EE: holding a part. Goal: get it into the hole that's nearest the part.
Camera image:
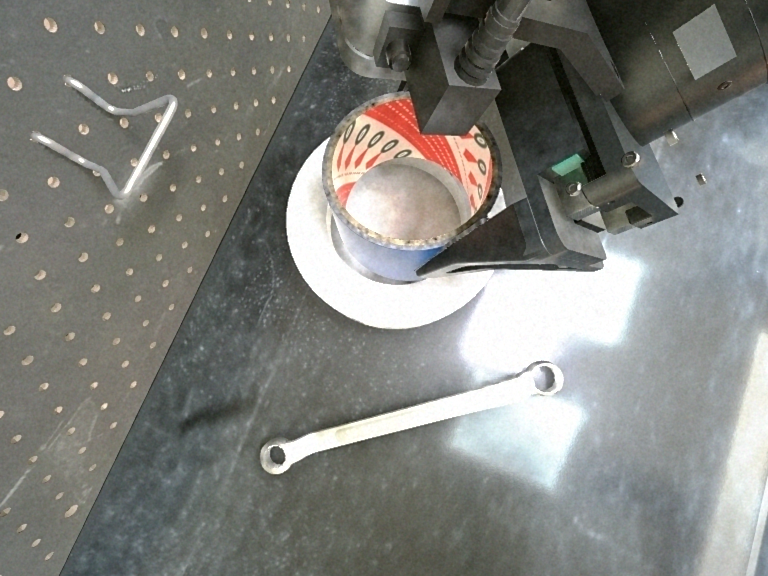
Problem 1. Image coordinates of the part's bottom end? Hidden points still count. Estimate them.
(407, 212)

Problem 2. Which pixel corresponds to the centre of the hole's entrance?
(396, 215)

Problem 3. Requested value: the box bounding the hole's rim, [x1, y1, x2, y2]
[326, 151, 466, 284]

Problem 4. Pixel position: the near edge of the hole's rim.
(388, 284)

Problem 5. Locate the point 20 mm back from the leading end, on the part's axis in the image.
(409, 195)

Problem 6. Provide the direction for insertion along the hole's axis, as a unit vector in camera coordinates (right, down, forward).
[0.01, 0.16, 0.99]

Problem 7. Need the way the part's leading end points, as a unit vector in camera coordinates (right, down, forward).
[0.03, 0.26, 0.97]

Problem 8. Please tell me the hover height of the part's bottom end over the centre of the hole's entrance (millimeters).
5

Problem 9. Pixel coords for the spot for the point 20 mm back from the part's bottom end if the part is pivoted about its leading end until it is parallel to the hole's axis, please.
(410, 199)

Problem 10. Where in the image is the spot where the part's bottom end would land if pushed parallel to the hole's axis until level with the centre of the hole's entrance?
(407, 215)

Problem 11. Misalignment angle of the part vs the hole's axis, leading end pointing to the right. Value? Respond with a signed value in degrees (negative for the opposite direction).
2

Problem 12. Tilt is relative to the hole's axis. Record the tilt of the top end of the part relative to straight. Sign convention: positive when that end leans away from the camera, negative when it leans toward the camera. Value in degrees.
6°

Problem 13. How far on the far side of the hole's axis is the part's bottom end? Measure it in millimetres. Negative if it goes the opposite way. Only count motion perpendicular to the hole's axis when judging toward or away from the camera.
1

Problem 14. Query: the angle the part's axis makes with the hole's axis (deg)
6
